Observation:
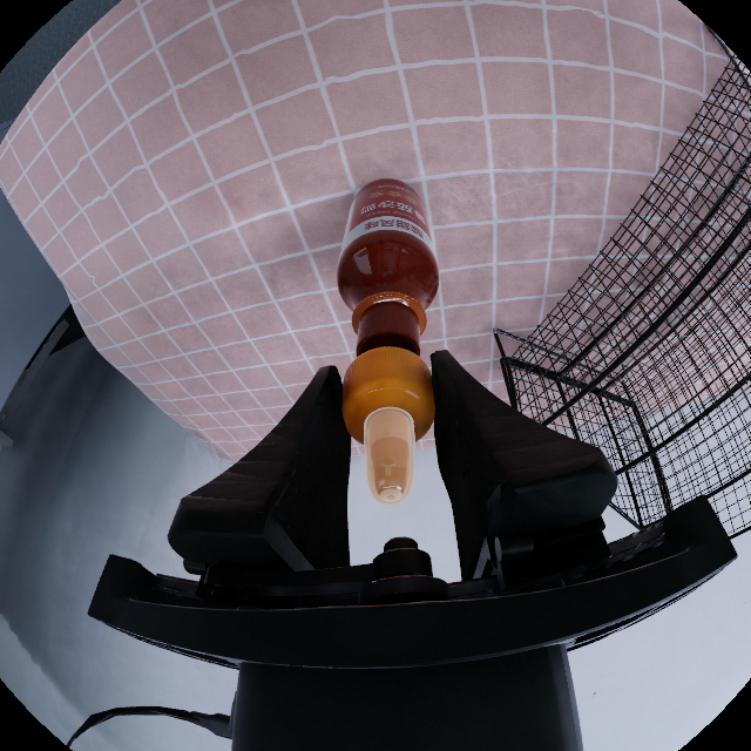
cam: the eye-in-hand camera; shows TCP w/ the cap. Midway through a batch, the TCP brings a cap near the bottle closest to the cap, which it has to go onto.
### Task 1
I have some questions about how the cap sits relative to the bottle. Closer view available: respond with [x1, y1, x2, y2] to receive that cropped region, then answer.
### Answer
[270, 280, 550, 560]
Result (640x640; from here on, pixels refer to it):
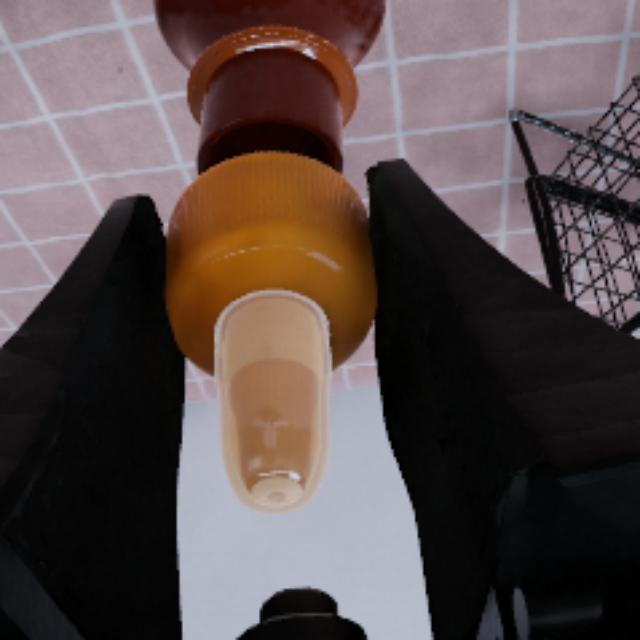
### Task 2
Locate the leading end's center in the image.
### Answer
(268, 238)
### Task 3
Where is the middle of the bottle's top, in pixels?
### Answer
(270, 169)
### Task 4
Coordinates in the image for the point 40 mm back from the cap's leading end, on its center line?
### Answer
(282, 436)
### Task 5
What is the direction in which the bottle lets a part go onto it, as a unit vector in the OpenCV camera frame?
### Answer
[0.03, -0.77, 0.63]
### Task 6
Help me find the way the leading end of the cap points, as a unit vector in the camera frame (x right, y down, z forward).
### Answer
[-0.01, -0.56, 0.83]
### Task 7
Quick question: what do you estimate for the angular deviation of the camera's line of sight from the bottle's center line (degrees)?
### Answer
47°
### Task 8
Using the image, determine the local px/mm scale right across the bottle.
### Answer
6.0
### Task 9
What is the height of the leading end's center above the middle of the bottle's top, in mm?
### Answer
12.6 mm
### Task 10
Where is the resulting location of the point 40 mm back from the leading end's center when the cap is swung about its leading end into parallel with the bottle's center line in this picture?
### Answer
(266, 481)
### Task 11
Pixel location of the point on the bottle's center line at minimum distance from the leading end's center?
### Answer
(269, 228)
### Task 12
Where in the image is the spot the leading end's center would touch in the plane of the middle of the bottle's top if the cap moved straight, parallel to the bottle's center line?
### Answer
(269, 179)
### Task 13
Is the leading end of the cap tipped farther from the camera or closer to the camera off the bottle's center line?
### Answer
Farther
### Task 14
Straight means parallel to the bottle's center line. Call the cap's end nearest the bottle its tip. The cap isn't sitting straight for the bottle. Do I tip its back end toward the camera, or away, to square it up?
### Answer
Away
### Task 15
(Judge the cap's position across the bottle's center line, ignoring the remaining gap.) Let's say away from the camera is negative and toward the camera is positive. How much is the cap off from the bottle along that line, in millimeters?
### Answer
-2.5 mm
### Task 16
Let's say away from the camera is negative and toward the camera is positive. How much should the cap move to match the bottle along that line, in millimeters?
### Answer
+2.5 mm
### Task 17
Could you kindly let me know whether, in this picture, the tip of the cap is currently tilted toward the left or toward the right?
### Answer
The tip is tilted toward the left.
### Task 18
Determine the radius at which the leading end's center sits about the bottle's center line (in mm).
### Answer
2.5 mm
